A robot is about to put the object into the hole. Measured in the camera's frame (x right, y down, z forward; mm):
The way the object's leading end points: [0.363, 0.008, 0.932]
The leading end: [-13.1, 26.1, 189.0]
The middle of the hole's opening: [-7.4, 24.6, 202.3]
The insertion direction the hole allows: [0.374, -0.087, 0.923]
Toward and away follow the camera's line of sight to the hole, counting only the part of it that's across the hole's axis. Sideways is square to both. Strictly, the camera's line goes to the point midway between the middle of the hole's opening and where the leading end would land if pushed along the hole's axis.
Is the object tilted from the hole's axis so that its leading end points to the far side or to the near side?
Far side
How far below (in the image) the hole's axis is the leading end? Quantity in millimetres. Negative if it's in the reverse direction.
+0.1
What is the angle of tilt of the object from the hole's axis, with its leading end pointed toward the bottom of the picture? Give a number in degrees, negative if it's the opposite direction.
+5
